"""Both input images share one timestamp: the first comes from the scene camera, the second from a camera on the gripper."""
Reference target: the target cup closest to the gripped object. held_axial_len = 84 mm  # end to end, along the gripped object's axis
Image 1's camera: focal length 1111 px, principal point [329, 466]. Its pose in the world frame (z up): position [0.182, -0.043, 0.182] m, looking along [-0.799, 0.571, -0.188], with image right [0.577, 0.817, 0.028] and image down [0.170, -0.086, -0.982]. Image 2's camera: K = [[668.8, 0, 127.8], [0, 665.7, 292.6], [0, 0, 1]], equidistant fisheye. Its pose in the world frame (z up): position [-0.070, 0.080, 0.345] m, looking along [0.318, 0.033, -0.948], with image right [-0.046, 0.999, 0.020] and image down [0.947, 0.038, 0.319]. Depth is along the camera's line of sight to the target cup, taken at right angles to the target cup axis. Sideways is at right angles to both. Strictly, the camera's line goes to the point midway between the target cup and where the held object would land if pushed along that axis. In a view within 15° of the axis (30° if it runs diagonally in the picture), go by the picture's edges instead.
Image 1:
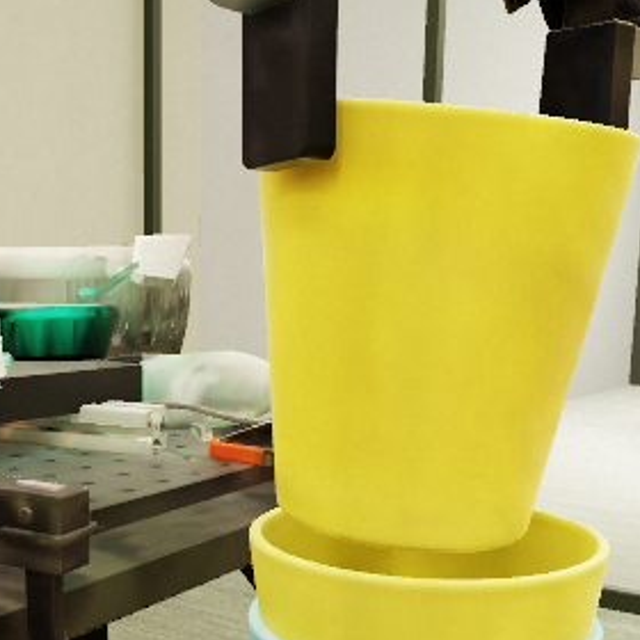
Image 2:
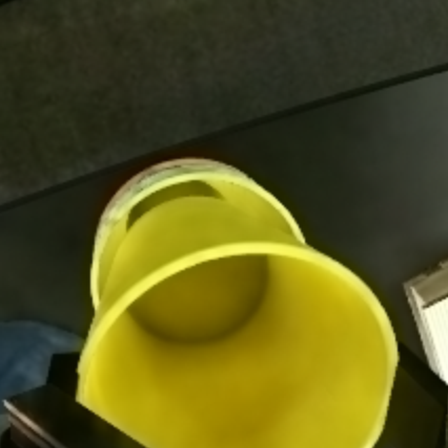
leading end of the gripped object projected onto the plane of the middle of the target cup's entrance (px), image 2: [192, 270]
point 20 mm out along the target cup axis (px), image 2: [210, 302]
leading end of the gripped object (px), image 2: [193, 273]
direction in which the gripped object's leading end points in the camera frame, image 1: [-0.10, 0.97, 0.23]

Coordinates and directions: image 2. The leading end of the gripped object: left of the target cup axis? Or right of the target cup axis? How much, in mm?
left, 1.8 mm

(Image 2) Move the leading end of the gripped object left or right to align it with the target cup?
right
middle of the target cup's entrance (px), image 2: [202, 283]
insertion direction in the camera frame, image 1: [-0.03, 0.98, 0.19]
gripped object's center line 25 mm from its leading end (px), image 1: [413, 405]
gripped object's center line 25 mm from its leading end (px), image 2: [204, 302]

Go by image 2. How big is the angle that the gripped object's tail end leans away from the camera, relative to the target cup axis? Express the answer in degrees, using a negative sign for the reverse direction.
5

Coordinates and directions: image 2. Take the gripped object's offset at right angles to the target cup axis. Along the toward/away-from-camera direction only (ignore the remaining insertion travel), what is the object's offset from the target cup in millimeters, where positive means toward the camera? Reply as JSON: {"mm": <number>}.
{"mm": 5.9}

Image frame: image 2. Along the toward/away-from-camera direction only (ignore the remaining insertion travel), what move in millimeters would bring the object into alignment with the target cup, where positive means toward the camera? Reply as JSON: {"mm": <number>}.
{"mm": -5.9}
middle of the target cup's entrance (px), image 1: [427, 531]
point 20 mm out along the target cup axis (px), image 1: [431, 442]
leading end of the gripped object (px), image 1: [400, 515]
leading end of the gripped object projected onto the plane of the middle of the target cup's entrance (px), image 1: [400, 529]
